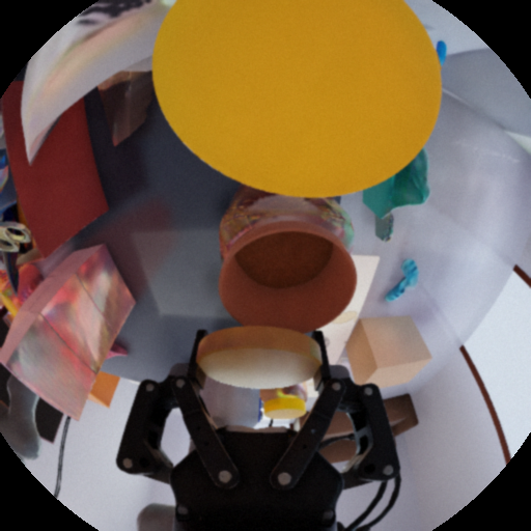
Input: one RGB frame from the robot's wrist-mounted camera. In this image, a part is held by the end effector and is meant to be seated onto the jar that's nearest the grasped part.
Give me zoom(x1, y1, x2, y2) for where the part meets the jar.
zoom(200, 190, 440, 430)
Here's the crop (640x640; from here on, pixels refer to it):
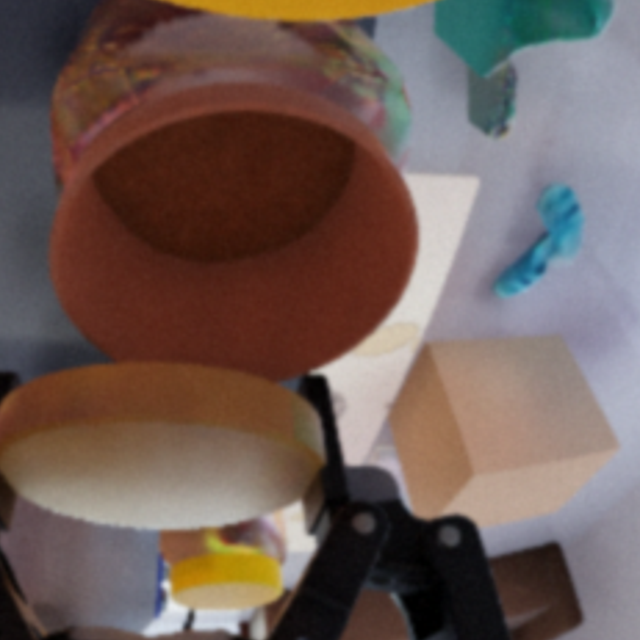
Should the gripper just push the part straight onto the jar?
No. Swing the part's tail end 8 degrees closer to the camera, pivoting on its leading end. Shift the part 0.0177 m right and 0.0474 m closer to the camera. Then guide it straight on.
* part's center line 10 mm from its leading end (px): (157, 482)
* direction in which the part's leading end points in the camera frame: [0.01, -0.67, 0.74]
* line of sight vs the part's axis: 67 degrees
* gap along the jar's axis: 0.0092 m
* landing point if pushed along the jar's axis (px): (159, 414)
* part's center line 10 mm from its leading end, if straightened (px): (156, 479)
